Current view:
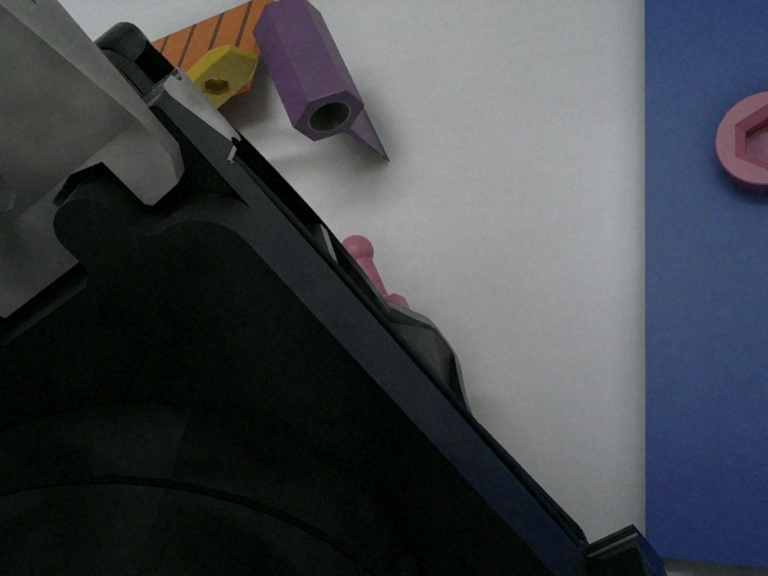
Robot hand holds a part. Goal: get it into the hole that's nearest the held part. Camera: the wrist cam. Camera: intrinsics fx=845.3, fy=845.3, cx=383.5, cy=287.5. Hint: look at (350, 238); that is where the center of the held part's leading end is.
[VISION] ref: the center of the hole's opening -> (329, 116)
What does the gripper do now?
Move the part 7.9 mm right and 4.6 mm toward the camera. Then push it straight in.
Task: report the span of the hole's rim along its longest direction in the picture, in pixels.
42 px
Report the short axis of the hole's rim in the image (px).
25 px
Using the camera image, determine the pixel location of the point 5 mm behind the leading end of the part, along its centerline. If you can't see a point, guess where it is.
(357, 254)
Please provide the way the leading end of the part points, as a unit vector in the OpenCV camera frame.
[-0.37, -0.84, 0.39]
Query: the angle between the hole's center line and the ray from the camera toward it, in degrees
54°
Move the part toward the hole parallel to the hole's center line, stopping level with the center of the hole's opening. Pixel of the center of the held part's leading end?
(306, 138)
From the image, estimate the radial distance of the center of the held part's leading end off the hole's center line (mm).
9.2 mm
